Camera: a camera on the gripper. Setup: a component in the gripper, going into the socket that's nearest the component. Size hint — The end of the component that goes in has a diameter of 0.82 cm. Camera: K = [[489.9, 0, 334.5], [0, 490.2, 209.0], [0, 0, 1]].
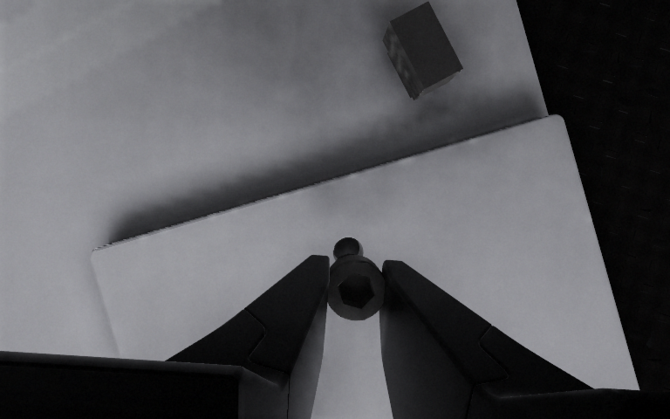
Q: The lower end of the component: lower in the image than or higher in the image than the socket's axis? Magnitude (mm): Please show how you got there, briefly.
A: Leading end at (348, 268), socket at (348, 252)
Gap along the axis ≈ 19.2 mm
Pushed straight in, it lands at (345, 260)
Its miss has a component of 8.0 px down in the image
Scale that way ≈ 3.29 px/mm
Offset = 8.0 / 3.29 = 2.4 mm
Answer: Lower, 2.4 mm
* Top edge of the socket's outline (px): (348, 237)
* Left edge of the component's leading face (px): (332, 268)
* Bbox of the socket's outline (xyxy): [333, 237, 363, 266]
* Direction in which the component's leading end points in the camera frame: [-0.03, -0.04, 1.00]
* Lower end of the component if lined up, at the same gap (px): (352, 259)
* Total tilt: 1°
